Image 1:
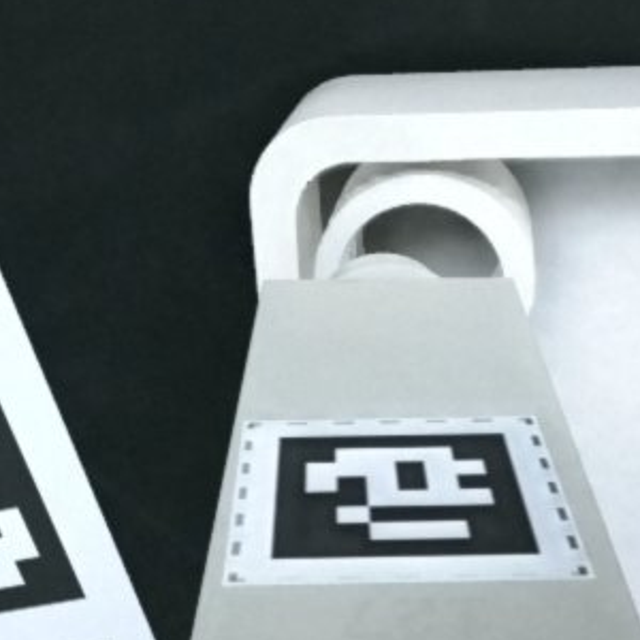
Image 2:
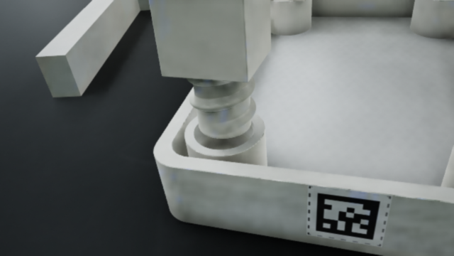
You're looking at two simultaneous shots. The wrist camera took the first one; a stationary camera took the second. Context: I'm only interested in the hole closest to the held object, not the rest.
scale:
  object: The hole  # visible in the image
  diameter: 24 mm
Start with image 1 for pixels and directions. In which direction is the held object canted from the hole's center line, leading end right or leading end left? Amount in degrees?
6.2° left
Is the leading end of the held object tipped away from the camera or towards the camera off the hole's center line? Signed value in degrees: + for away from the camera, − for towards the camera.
1.6
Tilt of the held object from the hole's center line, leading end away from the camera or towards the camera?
Away
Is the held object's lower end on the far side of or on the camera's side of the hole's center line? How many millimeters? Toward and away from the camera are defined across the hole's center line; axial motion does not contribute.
3.9 mm to the far side
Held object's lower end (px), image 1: (382, 317)
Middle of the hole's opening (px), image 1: (419, 284)
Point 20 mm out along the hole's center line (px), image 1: (410, 336)
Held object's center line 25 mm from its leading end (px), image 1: (387, 389)
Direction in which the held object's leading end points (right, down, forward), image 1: [0.01, -0.46, 0.89]
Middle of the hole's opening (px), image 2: (223, 129)
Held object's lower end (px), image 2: (225, 125)
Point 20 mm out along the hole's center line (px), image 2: (217, 87)
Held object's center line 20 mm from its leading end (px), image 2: (220, 77)
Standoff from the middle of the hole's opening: 6.1 mm
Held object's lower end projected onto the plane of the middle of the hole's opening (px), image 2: (226, 138)
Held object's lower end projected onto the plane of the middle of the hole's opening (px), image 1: (385, 302)
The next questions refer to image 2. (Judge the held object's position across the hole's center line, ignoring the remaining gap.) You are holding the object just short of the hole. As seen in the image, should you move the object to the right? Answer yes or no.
No
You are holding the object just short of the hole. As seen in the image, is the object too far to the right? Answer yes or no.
Yes
